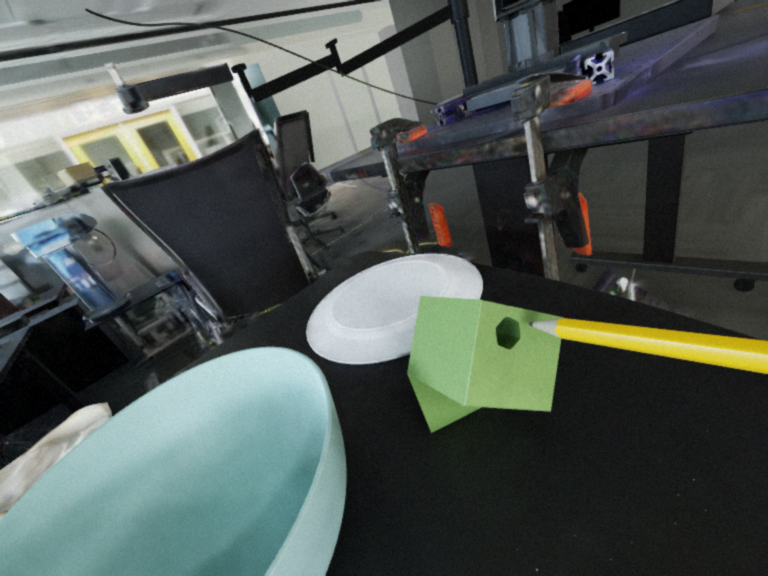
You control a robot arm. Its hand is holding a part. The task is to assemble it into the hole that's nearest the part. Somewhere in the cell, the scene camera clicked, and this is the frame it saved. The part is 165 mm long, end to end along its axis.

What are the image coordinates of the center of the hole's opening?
x=508, y=333
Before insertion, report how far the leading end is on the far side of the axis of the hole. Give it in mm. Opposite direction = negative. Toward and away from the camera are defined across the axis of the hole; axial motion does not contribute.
+6.4
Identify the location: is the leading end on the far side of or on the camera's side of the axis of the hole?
far side
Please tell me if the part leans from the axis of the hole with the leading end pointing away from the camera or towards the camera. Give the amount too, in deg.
towards, 5 degrees
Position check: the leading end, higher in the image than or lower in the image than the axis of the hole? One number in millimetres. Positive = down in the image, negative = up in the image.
-5.3
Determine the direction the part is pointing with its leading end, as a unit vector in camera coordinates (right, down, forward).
[-0.44, -0.02, 0.90]
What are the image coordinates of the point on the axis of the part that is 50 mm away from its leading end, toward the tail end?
x=681, y=345
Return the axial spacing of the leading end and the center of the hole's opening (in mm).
4.3 mm
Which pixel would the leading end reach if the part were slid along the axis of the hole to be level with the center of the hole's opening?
x=521, y=322
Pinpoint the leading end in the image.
x=529, y=323
